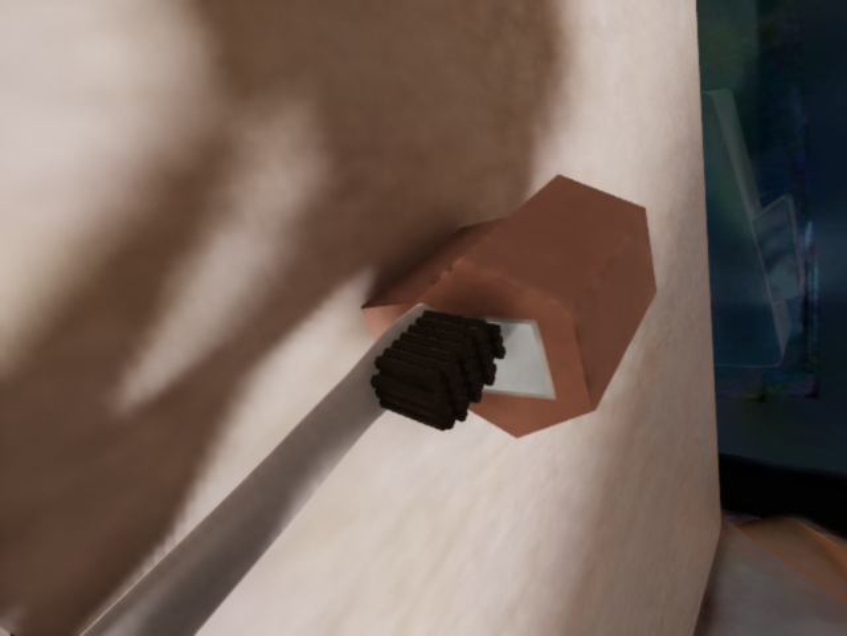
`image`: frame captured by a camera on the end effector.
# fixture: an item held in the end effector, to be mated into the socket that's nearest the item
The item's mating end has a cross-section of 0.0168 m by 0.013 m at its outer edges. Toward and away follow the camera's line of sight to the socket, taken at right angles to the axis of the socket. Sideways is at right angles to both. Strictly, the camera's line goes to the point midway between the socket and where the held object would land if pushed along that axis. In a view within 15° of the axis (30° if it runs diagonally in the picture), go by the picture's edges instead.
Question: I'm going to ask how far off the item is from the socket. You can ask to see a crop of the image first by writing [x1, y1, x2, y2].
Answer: [110, 126, 620, 636]
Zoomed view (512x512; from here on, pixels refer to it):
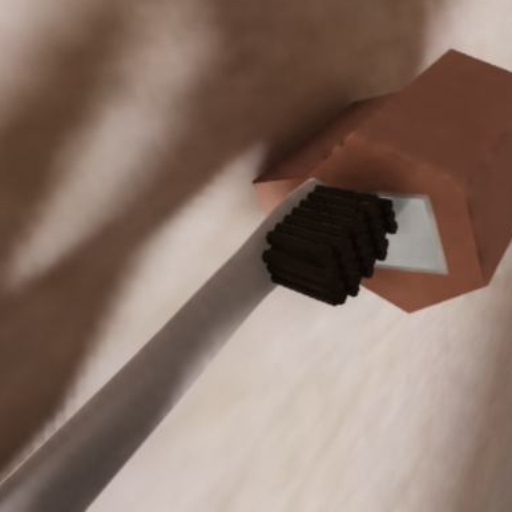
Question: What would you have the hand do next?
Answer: Swing the item's rear end 7° nearer to the camera, pivoting on its leading end. Roll it 7° anticlockwise, as seen from its rear end. Shift the item 7.2 mm to the right and 6.6 mm further from the camera. Then guide it straight in.
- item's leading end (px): (359, 200)
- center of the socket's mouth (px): (383, 231)
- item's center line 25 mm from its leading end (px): (271, 296)
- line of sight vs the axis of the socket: 47°
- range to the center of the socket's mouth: 10.1 cm
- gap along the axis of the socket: 4.4 mm
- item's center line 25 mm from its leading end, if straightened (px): (276, 288)
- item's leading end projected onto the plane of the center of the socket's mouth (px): (371, 188)
